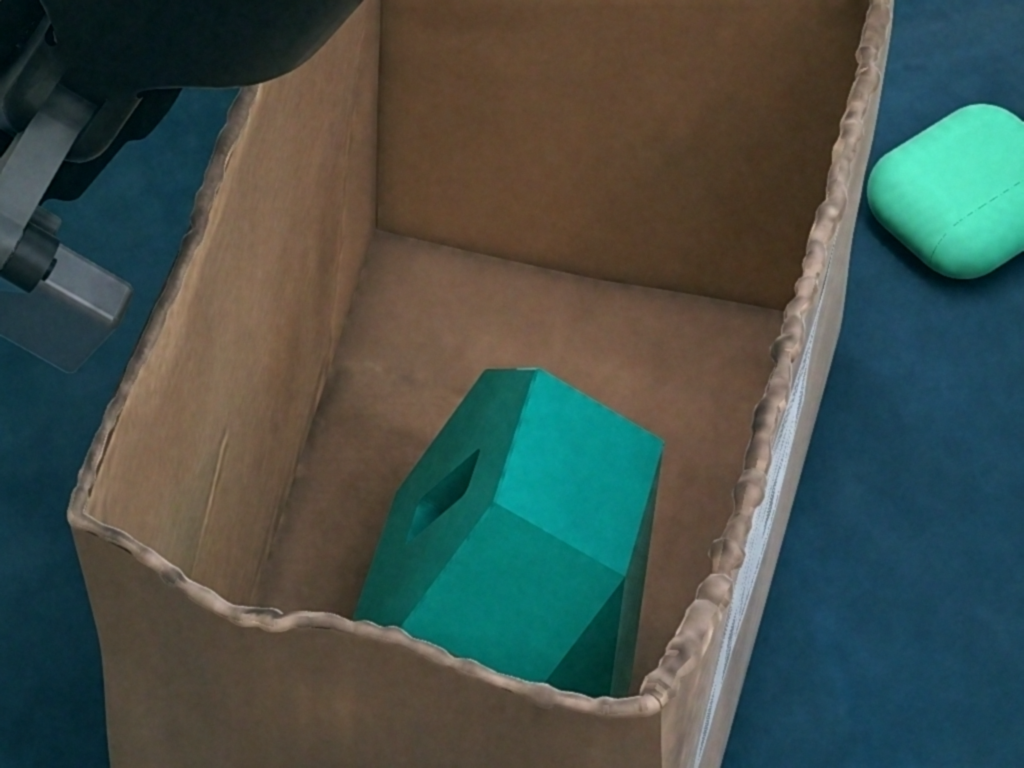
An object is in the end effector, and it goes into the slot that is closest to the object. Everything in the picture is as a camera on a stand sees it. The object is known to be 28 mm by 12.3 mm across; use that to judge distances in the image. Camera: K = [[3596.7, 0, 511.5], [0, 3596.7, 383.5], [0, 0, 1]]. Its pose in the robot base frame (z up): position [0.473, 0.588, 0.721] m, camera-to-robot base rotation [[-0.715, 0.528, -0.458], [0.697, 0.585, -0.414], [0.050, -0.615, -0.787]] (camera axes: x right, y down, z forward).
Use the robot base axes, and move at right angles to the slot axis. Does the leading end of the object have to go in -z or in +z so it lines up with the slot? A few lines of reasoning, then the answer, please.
Move down in the image ≈ -5.4 mm, along [0.83, 0.18, -0.53]
Move away from the camera ≈ 1.8 mm, along [-0.31, -0.63, -0.71]
z: -5.4 × -0.53 + 1.8 × -0.71 = 1.6 mm
Answer: +z

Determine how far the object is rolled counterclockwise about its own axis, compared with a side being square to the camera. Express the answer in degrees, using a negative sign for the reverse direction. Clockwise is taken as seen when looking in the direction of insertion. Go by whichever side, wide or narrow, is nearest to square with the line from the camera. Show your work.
Across its leading end, its midline runs from (95, 353) to (114, 311)
Square to the camera, that would run from (91, 356) to (118, 309)
So it's rolled about 33° counterclockwise
Answer: 33

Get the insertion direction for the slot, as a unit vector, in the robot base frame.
[-0.46, 0.75, -0.47]

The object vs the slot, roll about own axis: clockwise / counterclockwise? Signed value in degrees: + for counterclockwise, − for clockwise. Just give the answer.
-3

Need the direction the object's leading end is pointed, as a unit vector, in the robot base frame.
[-0.46, 0.76, -0.46]
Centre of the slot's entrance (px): (442, 496)
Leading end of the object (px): (105, 332)
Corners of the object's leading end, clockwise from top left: (138, 285), (119, 328), (71, 378), (90, 337)
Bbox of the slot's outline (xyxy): [403, 445, 481, 546]
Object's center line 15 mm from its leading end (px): (46, 299)
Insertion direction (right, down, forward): [0.83, 0.48, 0.27]
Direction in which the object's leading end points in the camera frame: [0.83, 0.49, 0.26]
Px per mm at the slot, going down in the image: 4.4
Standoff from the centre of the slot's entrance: 86.4 mm
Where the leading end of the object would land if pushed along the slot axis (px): (432, 518)
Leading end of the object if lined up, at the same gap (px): (115, 311)
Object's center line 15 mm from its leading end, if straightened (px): (46, 299)
